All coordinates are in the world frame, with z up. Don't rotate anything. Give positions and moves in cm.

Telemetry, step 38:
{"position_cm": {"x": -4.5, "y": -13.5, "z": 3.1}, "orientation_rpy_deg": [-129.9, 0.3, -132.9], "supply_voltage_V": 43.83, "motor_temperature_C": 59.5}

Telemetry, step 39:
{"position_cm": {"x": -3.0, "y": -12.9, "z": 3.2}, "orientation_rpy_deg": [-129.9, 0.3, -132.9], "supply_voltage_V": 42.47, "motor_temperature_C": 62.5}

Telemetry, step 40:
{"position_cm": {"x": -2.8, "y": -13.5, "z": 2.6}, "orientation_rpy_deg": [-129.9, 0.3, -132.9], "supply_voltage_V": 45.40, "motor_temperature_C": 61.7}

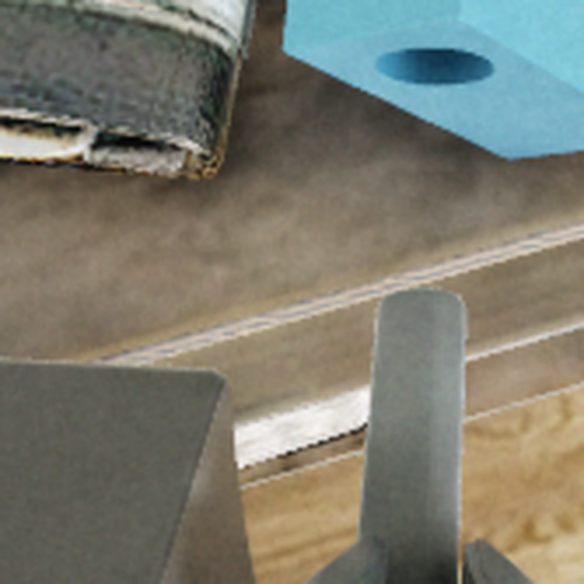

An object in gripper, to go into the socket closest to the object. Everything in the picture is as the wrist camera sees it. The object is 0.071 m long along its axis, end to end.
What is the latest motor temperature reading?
61.7 C
